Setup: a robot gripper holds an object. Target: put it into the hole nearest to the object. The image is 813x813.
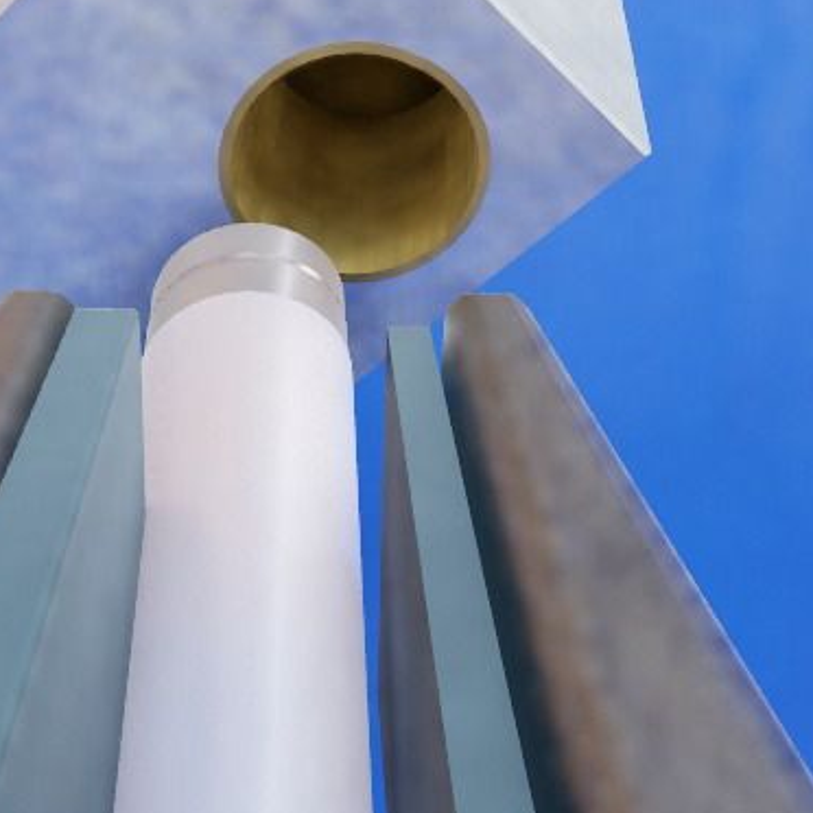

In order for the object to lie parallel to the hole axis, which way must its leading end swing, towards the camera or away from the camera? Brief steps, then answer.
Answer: If it were straight, the object would be seen about 33° from end-on
It's seen about 36° from end-on
Its back end leans 36 - 33 = 3° away from the camera, so its leading end points towards the camera
So: Away
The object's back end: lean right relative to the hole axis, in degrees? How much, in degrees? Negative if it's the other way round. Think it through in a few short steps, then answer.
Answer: Leading end at [248, 290]
30 mm back along its center line: [222, 648]
If it were straight, that would be at [184, 622]
The difference has a component of 40.5 px right
At about 20.56 px/mm, that's 40.5 / 20.56 = 2.0 mm
Its back end leans asin(2.0 / 30) = 4° that way, so its leading end points left
So: 4
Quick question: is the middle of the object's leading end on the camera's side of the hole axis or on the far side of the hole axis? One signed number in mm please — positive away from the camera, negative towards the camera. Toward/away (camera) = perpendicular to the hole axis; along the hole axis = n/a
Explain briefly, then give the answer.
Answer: Leading end at [248, 290], hole at [353, 168]
Gap along the axis ≈ 9.8 mm
Pushed straight in, it lands at [263, 212]
Its miss has a component of 57.1 px away from the camera
Scale that way ≈ 13.21 px/mm
Offset = 57.1 / 13.21 = 4.3 mm
So: 4.3
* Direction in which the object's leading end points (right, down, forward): [0.05, -0.64, 0.77]
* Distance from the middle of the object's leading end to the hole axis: 7.0 mm
